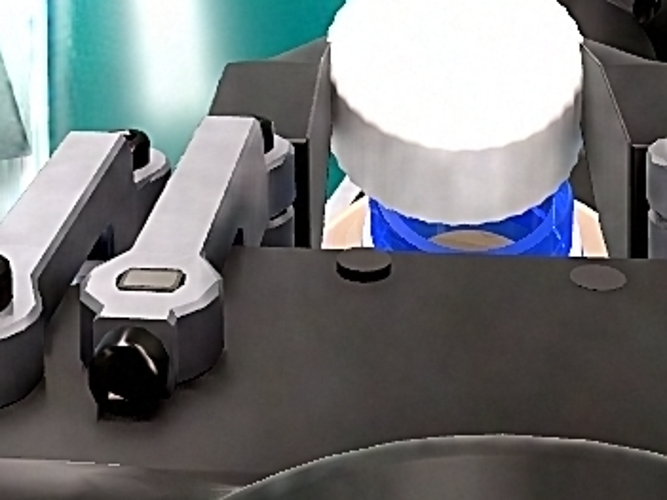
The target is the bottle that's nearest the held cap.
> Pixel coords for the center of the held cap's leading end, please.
x=453, y=123
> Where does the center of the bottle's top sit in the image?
x=470, y=182
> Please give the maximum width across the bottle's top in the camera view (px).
195
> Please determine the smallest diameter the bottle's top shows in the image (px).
149
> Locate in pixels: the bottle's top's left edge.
x=373, y=181
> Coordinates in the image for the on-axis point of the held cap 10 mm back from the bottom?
x=454, y=72
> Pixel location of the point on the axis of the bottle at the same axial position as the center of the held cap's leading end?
x=468, y=80
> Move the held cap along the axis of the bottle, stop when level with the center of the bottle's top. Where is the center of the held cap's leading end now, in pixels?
x=456, y=227
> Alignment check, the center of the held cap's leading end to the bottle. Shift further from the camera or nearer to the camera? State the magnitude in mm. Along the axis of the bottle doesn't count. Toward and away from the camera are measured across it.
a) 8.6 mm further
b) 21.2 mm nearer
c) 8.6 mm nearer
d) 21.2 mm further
a
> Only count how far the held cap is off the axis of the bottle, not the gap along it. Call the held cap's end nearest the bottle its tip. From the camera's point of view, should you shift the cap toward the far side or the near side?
The far side
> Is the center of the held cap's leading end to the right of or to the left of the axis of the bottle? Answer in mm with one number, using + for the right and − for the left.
-2.3
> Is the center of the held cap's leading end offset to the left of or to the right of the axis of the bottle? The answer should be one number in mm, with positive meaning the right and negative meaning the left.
-2.3
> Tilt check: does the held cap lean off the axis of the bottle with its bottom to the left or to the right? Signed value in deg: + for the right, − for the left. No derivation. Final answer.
-2
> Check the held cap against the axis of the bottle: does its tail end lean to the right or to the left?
right
